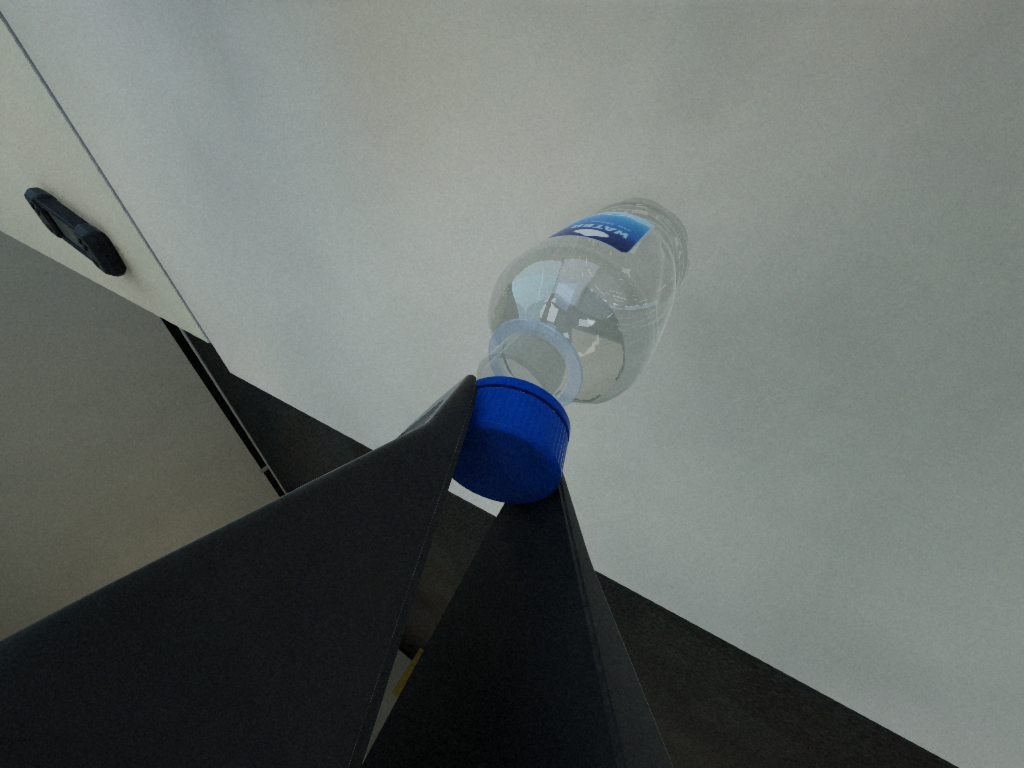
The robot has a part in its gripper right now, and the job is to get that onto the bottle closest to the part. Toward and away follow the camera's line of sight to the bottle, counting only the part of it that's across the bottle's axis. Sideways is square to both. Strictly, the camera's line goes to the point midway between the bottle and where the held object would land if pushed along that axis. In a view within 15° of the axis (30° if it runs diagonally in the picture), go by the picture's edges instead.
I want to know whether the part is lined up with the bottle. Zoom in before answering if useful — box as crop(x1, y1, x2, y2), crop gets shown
crop(400, 250, 640, 490)
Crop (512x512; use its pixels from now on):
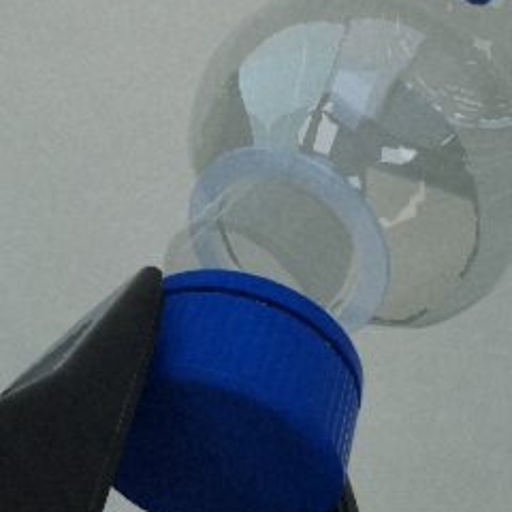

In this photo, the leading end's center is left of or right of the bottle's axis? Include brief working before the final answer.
Leading end at [238, 365], bottle at [238, 299]
Gap along the axis ≈ 9.6 mm
Pushed straight on, it lands at [275, 320]
Its miss has a component of 41.3 px right
Scale that way ≈ 7.63 px/mm
Offset = 41.3 / 7.63 = 5.4 mm
Answer: Right

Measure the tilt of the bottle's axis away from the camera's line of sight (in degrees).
48°

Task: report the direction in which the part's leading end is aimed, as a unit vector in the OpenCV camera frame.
[0.25, -0.64, 0.73]

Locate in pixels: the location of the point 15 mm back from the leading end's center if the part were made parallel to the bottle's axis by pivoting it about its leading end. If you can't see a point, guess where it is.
[169, 450]

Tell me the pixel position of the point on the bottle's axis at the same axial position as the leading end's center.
[199, 342]
